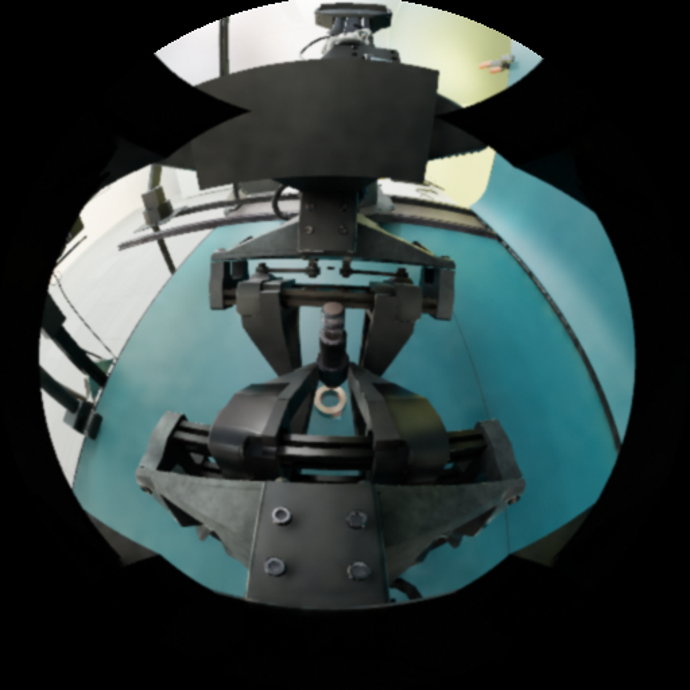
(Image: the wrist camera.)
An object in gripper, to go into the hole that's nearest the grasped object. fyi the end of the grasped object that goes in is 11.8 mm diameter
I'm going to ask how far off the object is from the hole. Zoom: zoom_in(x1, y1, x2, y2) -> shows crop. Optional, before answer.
zoom_in(240, 300, 380, 440)
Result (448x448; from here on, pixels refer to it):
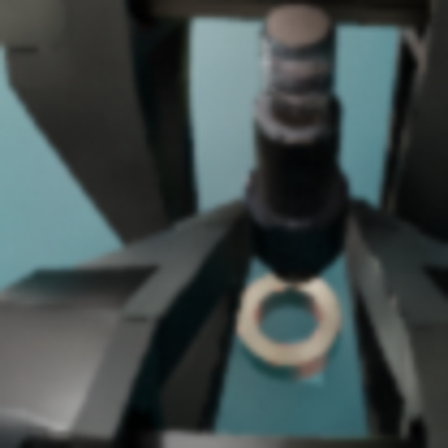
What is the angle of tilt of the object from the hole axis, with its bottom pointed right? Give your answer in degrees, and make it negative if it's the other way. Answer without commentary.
-1
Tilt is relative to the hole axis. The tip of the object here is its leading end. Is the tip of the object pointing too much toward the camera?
Yes
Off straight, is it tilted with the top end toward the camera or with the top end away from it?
Top away
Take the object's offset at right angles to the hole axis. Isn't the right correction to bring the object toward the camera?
Yes
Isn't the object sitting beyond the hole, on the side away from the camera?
Yes
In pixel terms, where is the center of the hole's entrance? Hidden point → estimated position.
(288, 316)
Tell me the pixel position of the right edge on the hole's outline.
(321, 314)
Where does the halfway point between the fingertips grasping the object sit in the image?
(298, 220)
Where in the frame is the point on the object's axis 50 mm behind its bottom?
(296, 101)
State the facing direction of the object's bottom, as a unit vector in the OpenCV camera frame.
[-0.04, 0.66, 0.75]
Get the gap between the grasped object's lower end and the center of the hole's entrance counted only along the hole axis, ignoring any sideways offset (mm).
20 mm
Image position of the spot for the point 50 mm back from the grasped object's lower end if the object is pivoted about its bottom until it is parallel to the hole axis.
(291, 110)
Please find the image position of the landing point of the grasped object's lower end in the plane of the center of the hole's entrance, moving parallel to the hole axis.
(297, 308)
